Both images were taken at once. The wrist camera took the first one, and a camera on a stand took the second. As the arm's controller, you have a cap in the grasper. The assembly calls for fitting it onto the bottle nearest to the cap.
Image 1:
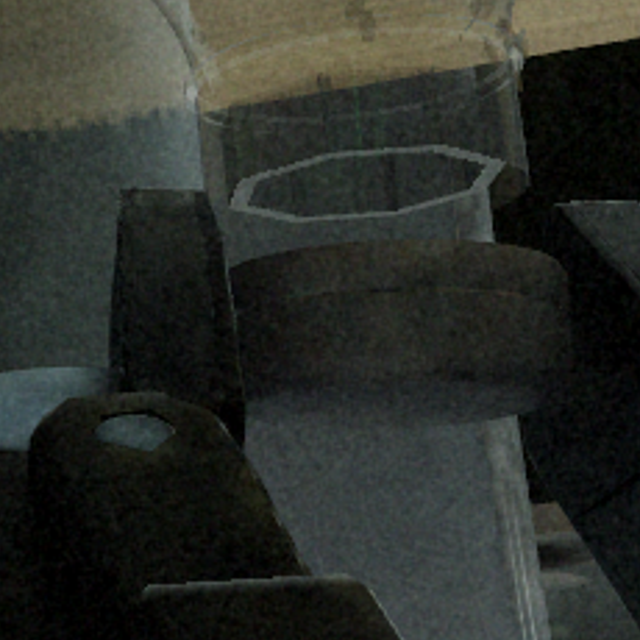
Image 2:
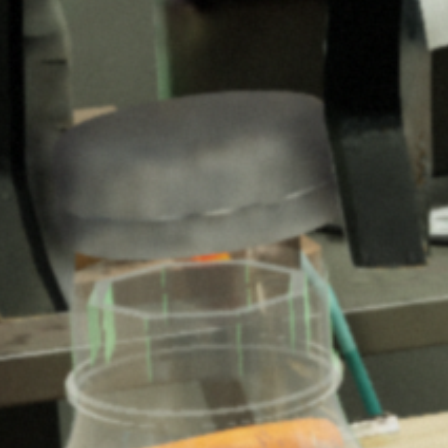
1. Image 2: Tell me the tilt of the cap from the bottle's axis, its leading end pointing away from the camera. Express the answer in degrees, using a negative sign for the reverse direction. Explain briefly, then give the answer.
Leading end at (205, 221)
10 mm back along its center line: (190, 113)
If it were straight, that would be at (198, 112)
The difference has a component of 0.1 px towards the camera
At about 1.96 px/mm, that's 0.1 / 1.96 = 0.1 mm
Its rear end leans asin(0.1 / 10) = 1° that way, so its leading end points away from the camera
Answer: 1

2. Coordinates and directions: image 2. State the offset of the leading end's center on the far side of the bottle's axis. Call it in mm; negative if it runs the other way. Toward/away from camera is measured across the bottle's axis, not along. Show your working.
Image 2: leading end at (205, 221), bottle at (198, 287)
Image 1: leading end at (386, 278), bottle at (365, 186)
Let g be the gap along the axis, d the offset away from image 2's camera, and s the offset to the right in image 2
s ≈ 1.0 mm
In image 2 it looks 5.9 mm out along the axis: 0.97 g + 0.25 d = 5.9
In image 1 it looks 7.0 mm out along the axis: 0.97 g - 0.25 d + 0.03 s = 7.0
Solving: g = 6.6 mm, d = -2.1 mm
Answer: -2.1

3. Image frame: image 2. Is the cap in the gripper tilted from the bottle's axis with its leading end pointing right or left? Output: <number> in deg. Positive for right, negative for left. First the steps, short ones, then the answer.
Leading end at (205, 221)
10 mm back along its center line: (190, 113)
If it were straight, that would be at (198, 112)
The difference has a component of 7.3 px left
At about 11.03 px/mm, that's 7.3 / 11.03 = 0.7 mm
Its rear end leans asin(0.7 / 10) = 4° that way, so its leading end points right
Answer: 4

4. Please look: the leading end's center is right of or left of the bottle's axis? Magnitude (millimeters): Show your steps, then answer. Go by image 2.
Leading end at (205, 221), bottle at (198, 287)
Gap along the axis ≈ 6.7 mm
Pushed straight on, it lands at (209, 293)
Its miss has a component of 10.9 px right
Scale that way ≈ 10.89 px/mm
Offset = 10.9 / 10.89 = 1.0 mm
Answer: 1.0 mm right
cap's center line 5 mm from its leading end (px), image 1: (390, 344)
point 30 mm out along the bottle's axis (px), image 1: (414, 593)
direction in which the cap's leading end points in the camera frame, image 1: [-0.02, -0.96, 0.27]
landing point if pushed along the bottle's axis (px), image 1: (376, 192)

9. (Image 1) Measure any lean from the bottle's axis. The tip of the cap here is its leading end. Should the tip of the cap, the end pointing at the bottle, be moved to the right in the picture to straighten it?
No

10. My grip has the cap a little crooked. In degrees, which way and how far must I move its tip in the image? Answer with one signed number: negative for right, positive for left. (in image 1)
4°

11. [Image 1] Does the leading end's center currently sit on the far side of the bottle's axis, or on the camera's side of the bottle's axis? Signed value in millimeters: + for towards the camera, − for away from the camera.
-2.3
